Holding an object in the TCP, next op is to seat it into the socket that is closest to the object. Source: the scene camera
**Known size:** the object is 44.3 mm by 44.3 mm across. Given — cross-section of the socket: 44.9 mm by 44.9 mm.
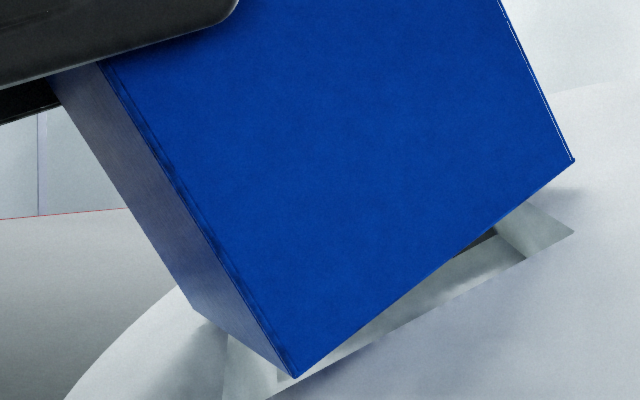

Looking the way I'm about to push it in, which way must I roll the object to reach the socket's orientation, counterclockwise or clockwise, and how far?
Clockwise, 22°.
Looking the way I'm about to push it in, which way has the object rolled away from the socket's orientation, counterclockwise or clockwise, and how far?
Counterclockwise, 22°.
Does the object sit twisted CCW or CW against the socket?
It sits twisted 22° CCW.
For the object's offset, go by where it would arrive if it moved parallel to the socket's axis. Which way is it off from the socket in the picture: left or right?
Right
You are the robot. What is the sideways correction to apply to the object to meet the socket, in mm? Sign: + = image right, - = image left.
-1 mm
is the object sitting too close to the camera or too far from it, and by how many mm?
too far from the camera, 1 mm
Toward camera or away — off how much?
1 mm away from the camera.
